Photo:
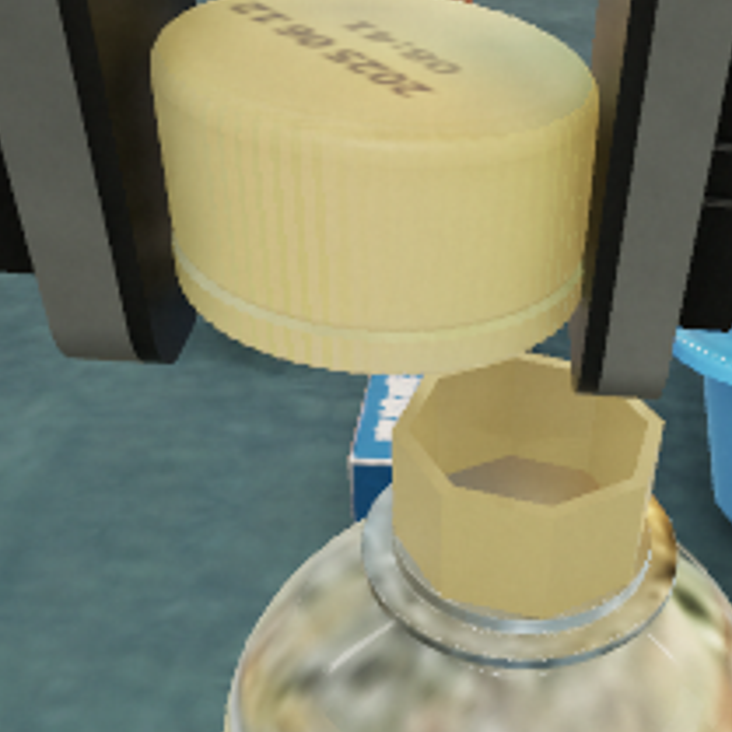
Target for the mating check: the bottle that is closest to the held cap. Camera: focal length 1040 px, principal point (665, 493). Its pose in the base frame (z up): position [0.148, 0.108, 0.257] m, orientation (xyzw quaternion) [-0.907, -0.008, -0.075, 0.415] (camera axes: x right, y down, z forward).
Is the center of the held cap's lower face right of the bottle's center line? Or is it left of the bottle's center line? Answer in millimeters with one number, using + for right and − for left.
-12
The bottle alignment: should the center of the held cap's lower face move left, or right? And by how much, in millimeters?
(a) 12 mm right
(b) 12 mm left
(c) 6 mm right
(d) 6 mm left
a
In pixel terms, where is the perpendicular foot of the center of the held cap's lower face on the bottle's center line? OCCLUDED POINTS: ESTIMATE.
(544, 263)
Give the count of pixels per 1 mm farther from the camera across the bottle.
6.5
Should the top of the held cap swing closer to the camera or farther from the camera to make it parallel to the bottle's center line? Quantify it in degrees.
0.3 degrees closer
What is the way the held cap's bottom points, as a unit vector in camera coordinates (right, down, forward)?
[-0.15, 0.75, 0.64]
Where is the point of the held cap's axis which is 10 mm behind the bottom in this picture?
(387, 144)
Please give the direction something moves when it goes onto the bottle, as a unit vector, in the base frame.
[0.00, 0.00, -1.00]
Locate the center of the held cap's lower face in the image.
(389, 266)
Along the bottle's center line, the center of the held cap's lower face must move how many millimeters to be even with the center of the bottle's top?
17 mm
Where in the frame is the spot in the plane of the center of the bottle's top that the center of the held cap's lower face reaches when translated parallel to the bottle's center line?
(394, 434)
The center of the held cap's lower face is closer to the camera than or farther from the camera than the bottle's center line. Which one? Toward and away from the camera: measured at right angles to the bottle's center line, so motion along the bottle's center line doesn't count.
closer
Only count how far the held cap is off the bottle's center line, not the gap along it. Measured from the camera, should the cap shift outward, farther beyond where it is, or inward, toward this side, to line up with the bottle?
Outward
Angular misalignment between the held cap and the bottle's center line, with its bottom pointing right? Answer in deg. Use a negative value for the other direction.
-0.7
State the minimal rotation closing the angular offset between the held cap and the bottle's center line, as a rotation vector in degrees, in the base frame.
[0, -1, 0]
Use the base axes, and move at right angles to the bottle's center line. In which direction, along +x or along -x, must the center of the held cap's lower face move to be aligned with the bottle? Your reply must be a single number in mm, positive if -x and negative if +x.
-12
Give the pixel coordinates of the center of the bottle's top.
(532, 425)
